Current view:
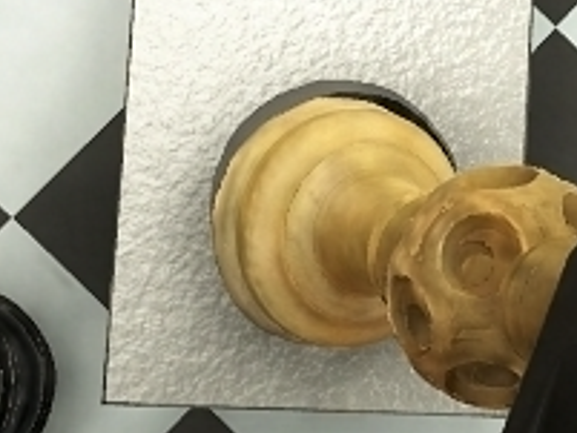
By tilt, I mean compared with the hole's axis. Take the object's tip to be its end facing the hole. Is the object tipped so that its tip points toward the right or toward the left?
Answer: Its tip points toward the left.
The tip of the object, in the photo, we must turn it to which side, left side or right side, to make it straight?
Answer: right
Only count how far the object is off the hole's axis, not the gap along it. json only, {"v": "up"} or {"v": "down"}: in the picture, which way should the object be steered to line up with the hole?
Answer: {"v": "up"}
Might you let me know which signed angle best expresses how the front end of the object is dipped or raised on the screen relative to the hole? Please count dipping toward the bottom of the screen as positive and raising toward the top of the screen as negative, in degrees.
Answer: -5°
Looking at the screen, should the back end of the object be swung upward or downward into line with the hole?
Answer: upward
